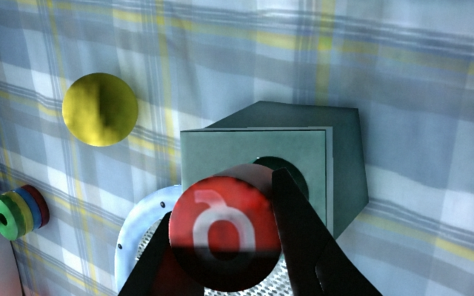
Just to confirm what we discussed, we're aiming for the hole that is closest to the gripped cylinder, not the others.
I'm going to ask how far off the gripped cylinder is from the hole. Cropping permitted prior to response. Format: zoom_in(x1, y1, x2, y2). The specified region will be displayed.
zoom_in(170, 70, 390, 290)
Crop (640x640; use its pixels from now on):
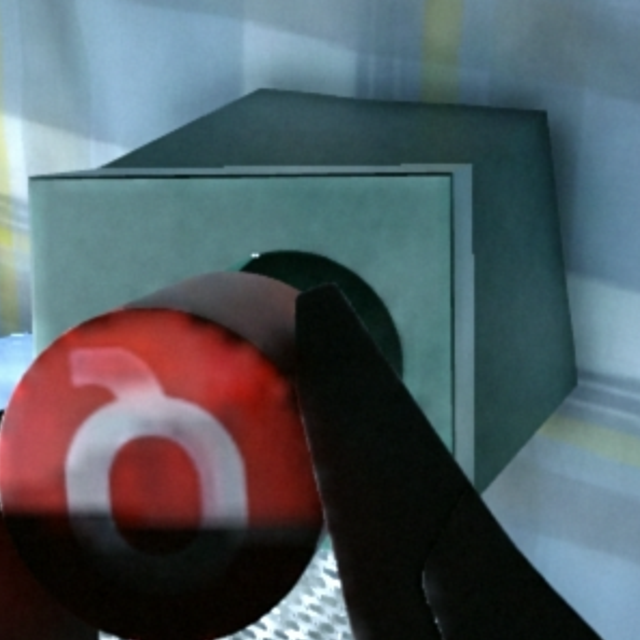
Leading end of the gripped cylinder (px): (234, 410)
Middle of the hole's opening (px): (289, 363)
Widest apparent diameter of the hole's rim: 228 px
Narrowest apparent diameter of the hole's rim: 217 px
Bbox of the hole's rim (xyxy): [181, 250, 403, 474]
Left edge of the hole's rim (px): (180, 357)
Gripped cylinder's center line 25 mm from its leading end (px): (166, 469)
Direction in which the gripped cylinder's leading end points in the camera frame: [0.27, -0.08, 0.96]
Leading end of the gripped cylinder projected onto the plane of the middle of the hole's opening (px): (331, 331)
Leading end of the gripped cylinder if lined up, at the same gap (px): (179, 452)
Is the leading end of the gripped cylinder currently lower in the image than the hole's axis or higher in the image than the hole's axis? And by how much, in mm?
Higher, 5 mm
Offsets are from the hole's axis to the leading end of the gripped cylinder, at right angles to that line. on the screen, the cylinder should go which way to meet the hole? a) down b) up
a
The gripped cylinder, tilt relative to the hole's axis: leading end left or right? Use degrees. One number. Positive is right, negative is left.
-0.4
